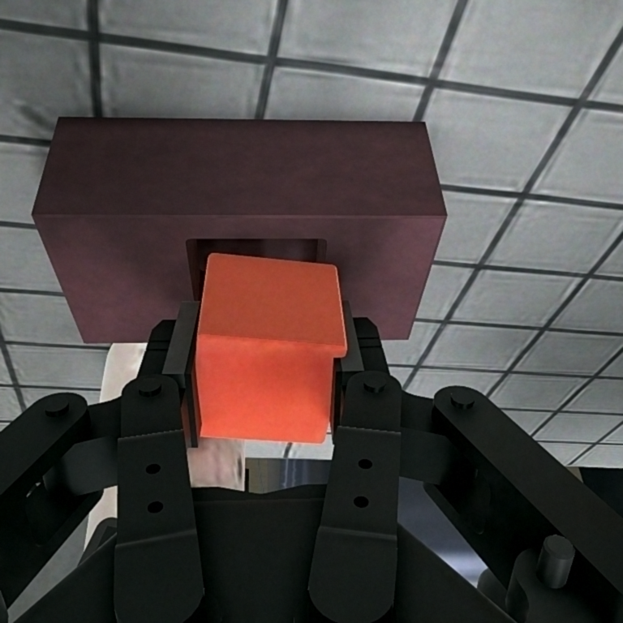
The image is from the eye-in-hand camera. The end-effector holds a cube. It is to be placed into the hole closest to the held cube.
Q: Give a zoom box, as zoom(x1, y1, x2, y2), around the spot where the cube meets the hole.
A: zoom(150, 180, 460, 490)
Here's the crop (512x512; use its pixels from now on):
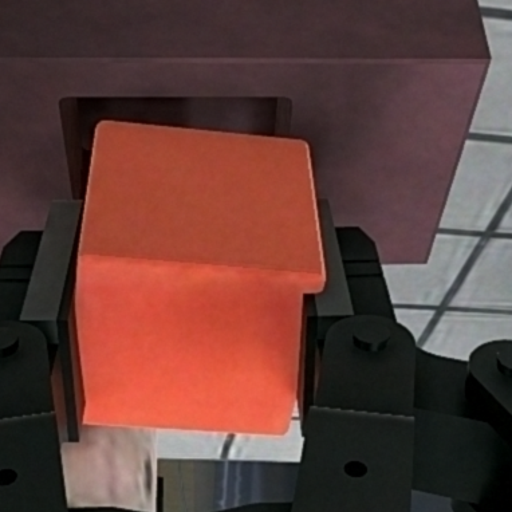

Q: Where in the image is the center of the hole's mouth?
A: x=177, y=170

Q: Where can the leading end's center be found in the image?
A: x=193, y=211

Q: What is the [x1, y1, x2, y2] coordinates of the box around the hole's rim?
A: [57, 96, 293, 234]

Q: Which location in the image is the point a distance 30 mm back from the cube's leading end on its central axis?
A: x=191, y=332

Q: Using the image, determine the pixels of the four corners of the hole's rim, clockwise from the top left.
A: x=57, y=96, x=293, y=96, x=278, y=232, x=77, y=234

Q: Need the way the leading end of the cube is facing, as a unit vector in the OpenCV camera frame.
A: [-0.05, -0.62, 0.78]

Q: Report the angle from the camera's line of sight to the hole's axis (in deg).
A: 51.5°

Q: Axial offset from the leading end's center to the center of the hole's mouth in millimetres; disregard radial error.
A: 9.6 mm

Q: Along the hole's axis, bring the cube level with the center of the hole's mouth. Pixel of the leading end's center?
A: x=192, y=168

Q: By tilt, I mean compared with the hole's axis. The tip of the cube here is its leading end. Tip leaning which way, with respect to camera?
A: Away from the camera.

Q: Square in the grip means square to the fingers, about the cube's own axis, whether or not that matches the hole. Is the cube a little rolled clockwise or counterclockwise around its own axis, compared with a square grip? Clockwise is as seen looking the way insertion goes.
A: Clockwise

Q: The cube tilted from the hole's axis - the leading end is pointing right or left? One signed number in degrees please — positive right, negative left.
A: 1.0

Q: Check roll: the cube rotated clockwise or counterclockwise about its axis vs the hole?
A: Clockwise
